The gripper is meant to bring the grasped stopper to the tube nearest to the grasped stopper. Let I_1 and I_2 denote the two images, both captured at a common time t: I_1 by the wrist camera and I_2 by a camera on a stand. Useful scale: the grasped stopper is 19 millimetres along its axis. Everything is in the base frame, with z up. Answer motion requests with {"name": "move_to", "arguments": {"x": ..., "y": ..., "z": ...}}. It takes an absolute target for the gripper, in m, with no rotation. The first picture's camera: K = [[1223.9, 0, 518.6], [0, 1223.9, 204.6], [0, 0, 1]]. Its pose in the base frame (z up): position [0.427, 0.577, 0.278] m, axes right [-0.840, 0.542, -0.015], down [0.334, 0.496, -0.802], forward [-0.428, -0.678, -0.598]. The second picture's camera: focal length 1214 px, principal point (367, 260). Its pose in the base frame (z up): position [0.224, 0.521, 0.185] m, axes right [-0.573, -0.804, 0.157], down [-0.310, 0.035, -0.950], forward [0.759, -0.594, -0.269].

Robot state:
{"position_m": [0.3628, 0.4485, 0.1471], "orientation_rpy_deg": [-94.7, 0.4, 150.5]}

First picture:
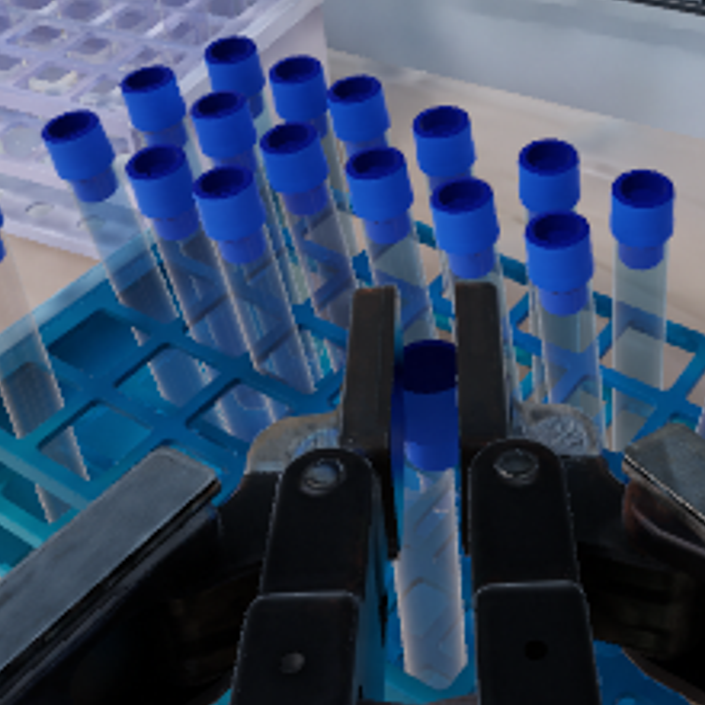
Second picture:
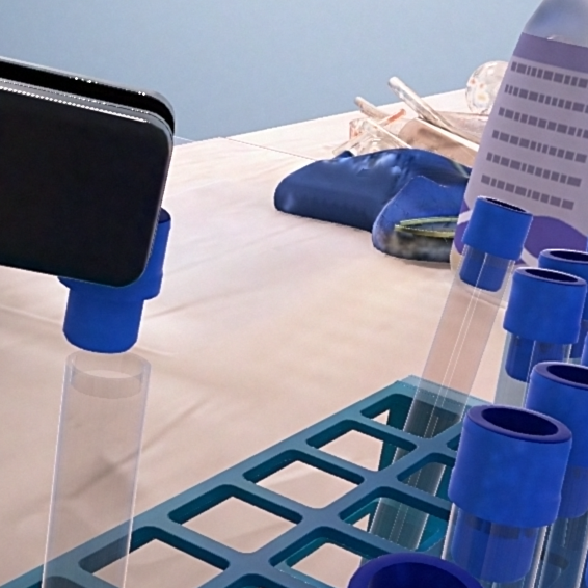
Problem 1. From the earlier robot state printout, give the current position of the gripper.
[0.3628, 0.4485, 0.1471]
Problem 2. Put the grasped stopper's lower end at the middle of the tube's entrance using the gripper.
{"name": "move_to", "arguments": {"x": 0.3651, "y": 0.4456, "z": 0.1425}}
